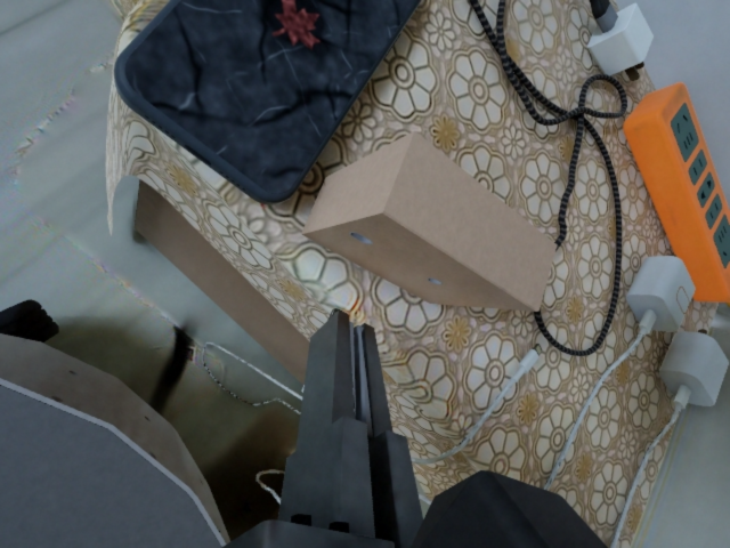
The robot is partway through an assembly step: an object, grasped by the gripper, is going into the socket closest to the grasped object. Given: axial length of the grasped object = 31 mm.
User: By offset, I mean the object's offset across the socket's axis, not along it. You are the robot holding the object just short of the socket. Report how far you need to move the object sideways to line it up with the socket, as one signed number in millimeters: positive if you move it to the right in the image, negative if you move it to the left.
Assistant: -3.2 mm

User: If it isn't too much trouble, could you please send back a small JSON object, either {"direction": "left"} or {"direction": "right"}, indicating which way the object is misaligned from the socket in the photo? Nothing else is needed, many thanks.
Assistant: {"direction": "right"}

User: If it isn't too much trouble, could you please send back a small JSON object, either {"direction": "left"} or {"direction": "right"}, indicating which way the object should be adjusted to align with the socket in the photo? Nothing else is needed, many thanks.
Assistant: {"direction": "left"}
